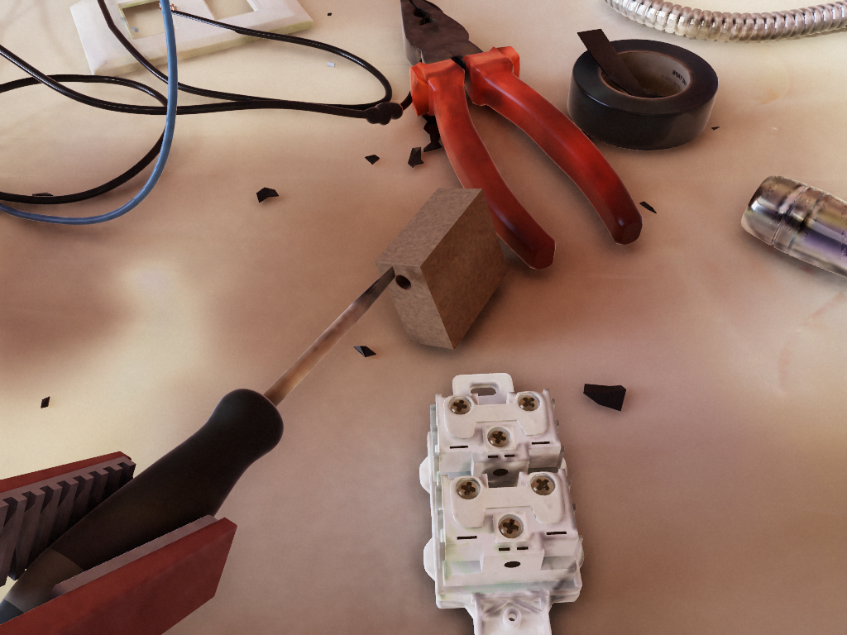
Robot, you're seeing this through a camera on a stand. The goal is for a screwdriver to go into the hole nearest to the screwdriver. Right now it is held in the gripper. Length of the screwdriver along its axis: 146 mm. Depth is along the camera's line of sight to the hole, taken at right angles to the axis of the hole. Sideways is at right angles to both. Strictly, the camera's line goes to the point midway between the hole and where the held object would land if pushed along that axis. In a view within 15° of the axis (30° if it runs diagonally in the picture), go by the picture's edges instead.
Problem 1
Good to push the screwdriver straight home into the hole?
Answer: Not yet. Swing the screwdriver's rear end 3 degrees right and 4 degrees farther from the camera, pivoting on its leading end. Shift the screwdriver 4.5 mm right and 5.2 mm farther from the camera. Then push it straight in.
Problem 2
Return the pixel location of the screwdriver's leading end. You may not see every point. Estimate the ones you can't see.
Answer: (393, 271)
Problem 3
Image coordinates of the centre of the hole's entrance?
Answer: (403, 282)
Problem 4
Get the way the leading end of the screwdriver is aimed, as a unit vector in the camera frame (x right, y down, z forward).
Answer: [0.51, -0.60, 0.62]
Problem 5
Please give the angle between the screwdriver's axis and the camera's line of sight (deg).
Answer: 51 degrees
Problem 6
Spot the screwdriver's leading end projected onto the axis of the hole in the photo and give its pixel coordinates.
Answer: (398, 288)
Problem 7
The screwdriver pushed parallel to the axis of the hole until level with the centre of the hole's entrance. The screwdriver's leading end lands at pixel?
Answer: (398, 266)
